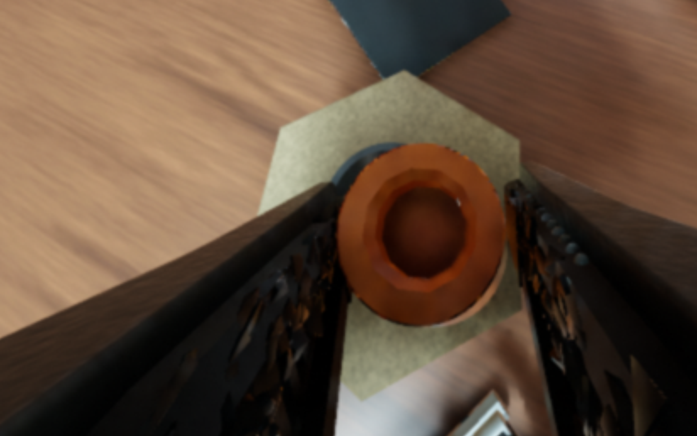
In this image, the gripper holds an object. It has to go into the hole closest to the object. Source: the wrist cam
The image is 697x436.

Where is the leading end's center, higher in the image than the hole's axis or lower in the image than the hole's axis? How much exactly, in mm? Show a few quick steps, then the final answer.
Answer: Leading end at (434, 240), hole at (386, 207)
Gap along the axis ≈ 21.3 mm
Pushed straight in, it lands at (442, 245)
Its miss has a component of 38.8 px toward the bottom of the picture
Scale that way ≈ 4.15 px/mm
Offset = 38.8 / 4.15 = 9.3 mm
Answer: Lower, 9.3 mm

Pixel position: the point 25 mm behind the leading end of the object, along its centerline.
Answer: (421, 227)

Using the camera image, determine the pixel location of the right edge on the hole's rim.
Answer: (444, 206)

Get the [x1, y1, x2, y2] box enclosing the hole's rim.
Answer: [329, 149, 444, 272]

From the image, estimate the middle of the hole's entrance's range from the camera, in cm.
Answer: 11.7 cm

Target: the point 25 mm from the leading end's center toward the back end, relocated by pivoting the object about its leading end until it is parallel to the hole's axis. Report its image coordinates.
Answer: (419, 230)
